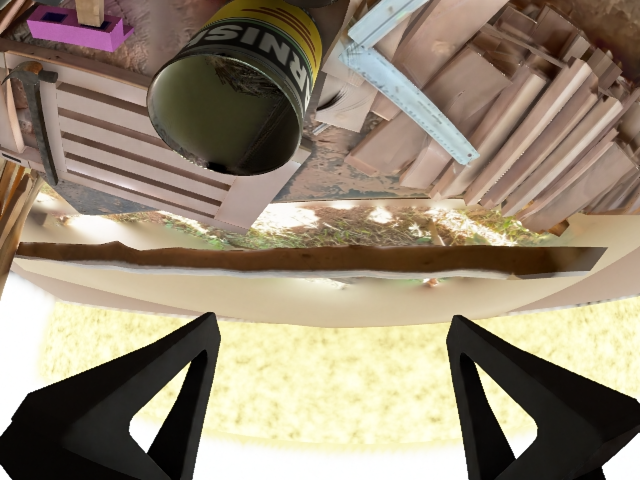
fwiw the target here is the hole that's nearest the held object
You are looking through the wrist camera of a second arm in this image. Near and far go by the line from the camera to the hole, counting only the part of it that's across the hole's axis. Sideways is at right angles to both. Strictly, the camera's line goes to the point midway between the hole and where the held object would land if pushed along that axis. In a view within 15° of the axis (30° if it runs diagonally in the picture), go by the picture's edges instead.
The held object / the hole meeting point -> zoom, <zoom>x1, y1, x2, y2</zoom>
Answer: <zoom>40, 0, 140, 100</zoom>
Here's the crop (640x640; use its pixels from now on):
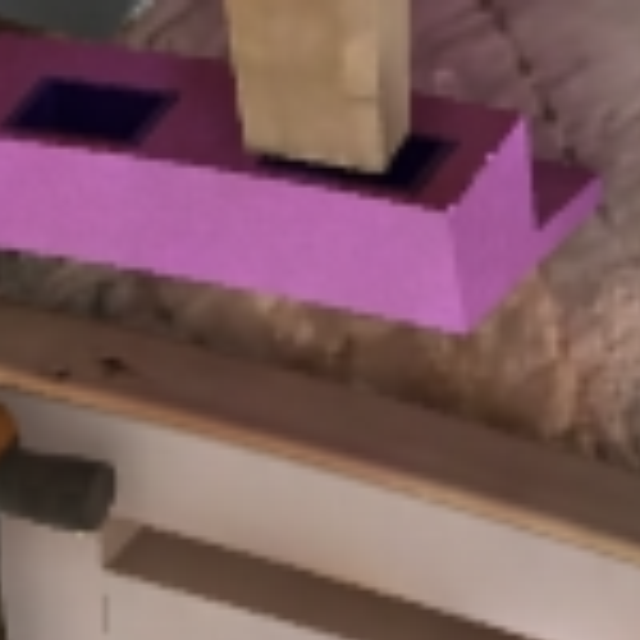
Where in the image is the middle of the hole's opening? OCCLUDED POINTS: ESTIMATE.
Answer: [357, 152]
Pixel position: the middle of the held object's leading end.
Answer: [328, 140]
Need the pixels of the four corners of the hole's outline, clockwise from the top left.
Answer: [308, 118], [443, 143], [408, 189], [272, 163]
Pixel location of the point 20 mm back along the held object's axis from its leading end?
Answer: [322, 85]
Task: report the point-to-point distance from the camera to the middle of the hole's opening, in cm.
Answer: 47.6 cm
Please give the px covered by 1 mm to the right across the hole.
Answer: 4.8
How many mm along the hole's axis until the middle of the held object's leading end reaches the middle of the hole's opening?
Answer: 3.2 mm
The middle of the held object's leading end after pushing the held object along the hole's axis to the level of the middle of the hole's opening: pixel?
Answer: [330, 151]
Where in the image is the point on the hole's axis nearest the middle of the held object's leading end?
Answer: [355, 142]
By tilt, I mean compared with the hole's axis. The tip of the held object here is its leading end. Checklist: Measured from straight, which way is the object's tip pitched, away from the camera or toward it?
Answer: The tip is pitched 12.2° away from the camera.
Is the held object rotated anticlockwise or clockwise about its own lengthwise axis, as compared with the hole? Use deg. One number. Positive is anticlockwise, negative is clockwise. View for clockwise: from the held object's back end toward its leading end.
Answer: +6.1
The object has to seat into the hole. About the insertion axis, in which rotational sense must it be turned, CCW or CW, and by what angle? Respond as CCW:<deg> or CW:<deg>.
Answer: CW:6.1
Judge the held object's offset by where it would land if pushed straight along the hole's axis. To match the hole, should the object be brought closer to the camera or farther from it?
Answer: Closer
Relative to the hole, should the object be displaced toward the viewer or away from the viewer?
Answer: Toward the viewer
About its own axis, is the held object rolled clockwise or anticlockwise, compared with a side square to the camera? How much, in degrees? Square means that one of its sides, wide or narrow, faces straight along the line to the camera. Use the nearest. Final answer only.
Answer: 31.4° clockwise
